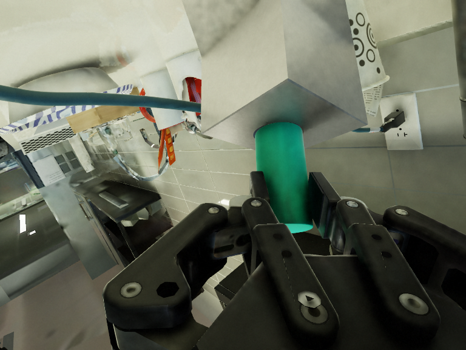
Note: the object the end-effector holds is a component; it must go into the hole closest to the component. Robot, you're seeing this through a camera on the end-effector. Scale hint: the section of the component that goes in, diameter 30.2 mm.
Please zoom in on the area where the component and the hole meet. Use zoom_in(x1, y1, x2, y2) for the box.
zoom_in(180, 110, 370, 300)
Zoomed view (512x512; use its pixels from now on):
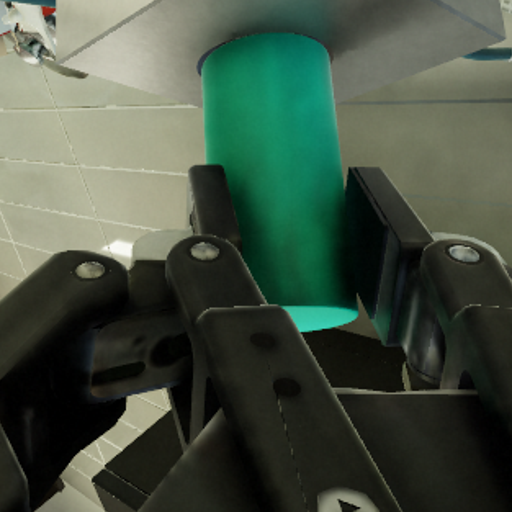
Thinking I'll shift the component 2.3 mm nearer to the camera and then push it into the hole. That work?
No. That move goes the wrong way. Tilt the component's tail end 5 degrees further from the camera, pivoting on its leading end. Move the component 2.3 mm further from the camera. Then push it straight in.
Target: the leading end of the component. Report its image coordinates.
(264,64)
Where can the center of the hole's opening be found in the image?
(264,63)
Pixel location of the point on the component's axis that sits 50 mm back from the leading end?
(282,269)
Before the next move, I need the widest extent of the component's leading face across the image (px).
128 px
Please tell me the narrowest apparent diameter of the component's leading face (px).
62 px
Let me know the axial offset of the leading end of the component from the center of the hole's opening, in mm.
1.3 mm
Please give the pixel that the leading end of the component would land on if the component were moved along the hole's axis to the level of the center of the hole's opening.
(264,59)
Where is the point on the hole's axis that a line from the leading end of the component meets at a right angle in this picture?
(264,68)
